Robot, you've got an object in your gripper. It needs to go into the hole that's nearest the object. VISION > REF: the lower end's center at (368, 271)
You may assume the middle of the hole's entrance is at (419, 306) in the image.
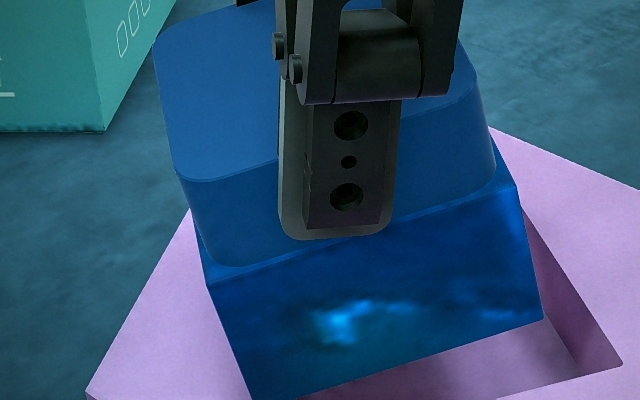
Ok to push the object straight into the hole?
Not yet. Tilt the object's upper end 8° right and 3° away from the camera, pivoting on its lower end. Turn it 4° counterclockwise, as seen from its upper end. Move the object 11.0 mm right and 5.2 mm towards the camera. Then slide it straight in.

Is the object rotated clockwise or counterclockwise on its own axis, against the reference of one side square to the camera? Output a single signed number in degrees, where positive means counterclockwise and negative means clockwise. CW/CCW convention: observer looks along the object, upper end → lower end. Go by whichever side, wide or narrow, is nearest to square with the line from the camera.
1

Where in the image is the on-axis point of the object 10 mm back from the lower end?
(359, 239)

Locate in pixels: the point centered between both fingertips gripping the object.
(305, 124)

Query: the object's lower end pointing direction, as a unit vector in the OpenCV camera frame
[0.24, 0.75, 0.61]

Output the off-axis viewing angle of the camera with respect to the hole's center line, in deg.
50°

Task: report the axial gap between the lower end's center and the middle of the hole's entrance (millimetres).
7.4 mm

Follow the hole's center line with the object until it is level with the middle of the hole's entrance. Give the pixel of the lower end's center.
(371, 296)
